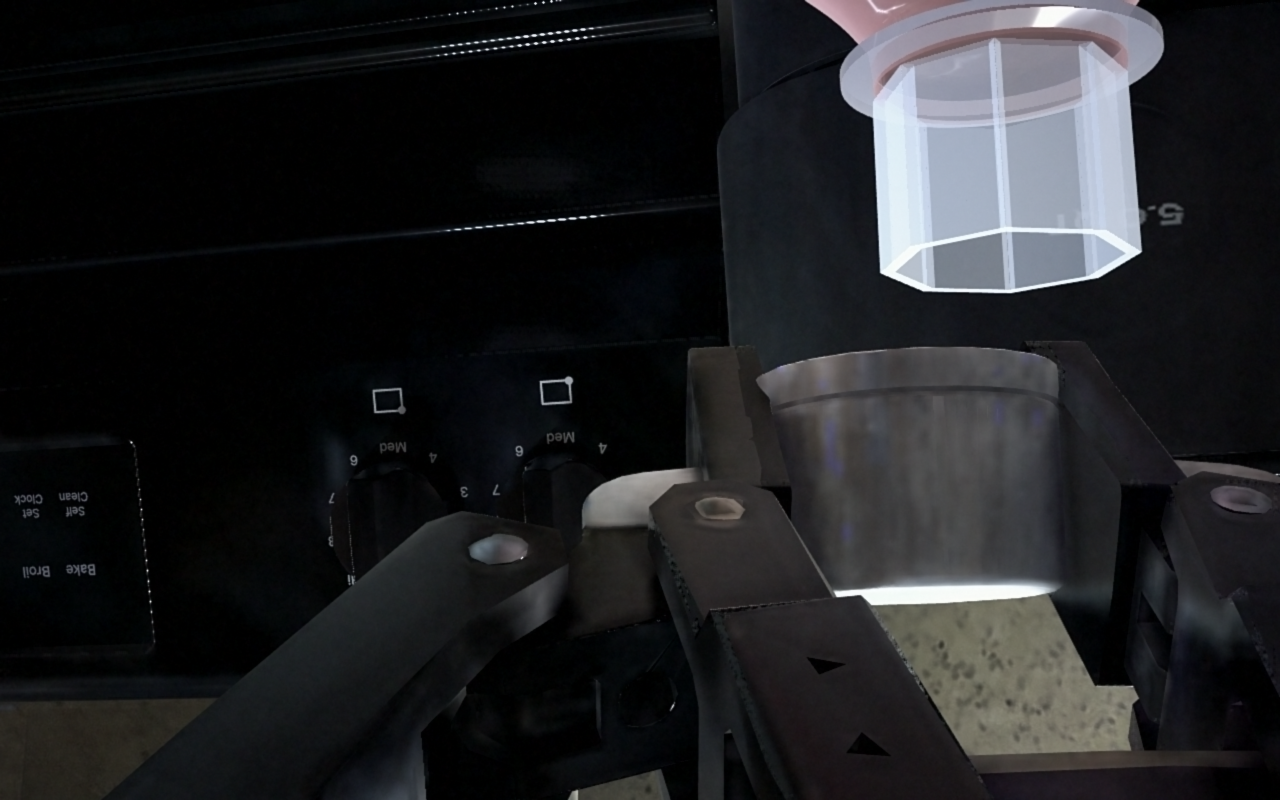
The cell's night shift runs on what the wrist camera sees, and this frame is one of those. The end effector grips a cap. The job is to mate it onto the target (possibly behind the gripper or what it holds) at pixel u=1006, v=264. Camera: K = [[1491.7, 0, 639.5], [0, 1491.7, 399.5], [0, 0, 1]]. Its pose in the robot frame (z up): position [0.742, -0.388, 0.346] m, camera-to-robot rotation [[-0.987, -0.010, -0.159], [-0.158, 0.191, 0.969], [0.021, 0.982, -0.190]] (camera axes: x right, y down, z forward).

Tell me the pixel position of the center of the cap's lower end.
[901, 375]
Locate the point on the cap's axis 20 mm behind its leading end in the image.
[913, 563]
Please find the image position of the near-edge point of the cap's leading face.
[893, 341]
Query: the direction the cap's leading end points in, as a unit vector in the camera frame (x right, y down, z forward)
[-0.03, -0.98, 0.20]
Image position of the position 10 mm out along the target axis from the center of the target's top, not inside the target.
[1013, 356]
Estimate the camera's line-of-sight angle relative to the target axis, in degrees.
74.6 degrees
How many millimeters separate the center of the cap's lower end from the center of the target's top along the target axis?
11.0 mm
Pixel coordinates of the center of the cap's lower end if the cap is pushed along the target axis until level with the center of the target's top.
[895, 275]
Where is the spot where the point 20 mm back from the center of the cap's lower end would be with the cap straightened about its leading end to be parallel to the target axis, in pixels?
[911, 564]
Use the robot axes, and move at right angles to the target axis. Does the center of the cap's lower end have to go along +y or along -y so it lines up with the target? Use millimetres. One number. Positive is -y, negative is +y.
+5.1
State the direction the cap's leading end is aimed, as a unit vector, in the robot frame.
[0.01, 0.01, -1.00]
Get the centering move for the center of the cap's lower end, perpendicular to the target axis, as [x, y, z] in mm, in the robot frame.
[-10.5, -5.1, 0.0]
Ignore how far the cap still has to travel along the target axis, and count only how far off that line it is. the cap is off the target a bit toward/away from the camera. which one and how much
away, 0.9 mm
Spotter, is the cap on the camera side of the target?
No
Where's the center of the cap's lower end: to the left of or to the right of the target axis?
left
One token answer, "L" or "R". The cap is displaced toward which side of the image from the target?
L
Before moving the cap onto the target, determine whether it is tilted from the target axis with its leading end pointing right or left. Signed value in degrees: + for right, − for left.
-0.6
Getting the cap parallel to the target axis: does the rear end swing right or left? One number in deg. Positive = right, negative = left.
-0.6
